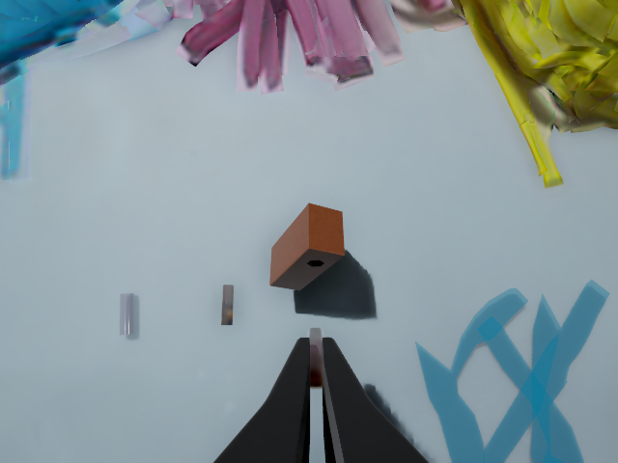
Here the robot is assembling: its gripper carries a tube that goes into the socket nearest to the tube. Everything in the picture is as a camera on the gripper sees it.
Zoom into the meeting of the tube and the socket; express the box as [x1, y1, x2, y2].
[230, 220, 410, 400]
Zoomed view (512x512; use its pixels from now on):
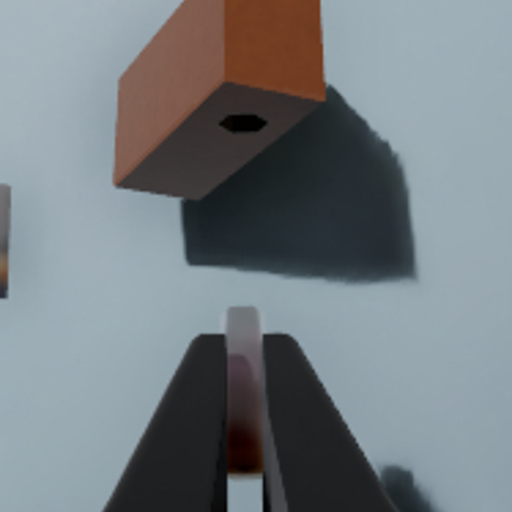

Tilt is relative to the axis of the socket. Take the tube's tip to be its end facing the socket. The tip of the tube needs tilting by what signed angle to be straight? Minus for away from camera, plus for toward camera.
+12.0°

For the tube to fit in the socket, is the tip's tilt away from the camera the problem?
Yes

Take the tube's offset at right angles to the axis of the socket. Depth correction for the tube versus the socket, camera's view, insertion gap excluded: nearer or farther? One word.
nearer

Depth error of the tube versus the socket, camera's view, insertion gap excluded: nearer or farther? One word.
farther

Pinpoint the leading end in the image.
(242, 315)

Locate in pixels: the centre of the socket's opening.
(243, 123)

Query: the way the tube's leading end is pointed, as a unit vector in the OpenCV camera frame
[0.00, -0.75, 0.66]

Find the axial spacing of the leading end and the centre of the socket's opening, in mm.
19.5 mm

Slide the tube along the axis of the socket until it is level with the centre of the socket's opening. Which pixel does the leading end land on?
(241, 151)

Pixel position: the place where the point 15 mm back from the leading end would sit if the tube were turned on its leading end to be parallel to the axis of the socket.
(244, 461)
